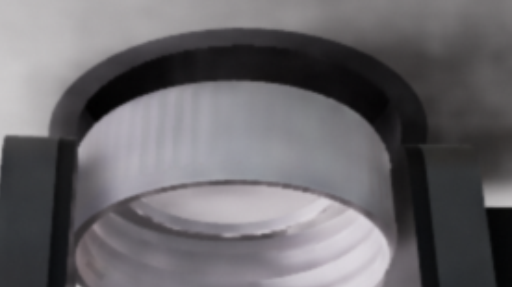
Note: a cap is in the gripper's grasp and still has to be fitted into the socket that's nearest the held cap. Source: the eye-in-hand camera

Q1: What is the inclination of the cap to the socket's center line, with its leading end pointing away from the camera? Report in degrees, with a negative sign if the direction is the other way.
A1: -1
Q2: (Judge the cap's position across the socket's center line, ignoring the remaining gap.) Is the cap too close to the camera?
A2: No.
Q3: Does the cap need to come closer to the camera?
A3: Yes.
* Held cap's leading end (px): (231, 162)
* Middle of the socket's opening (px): (237, 142)
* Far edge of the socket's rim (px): (238, 223)
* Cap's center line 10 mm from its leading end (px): (232, 250)
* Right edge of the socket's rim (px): (400, 139)
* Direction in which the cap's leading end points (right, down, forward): [0.00, -0.83, 0.56]
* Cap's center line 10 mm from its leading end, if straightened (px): (232, 248)
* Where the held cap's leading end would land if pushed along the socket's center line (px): (230, 149)
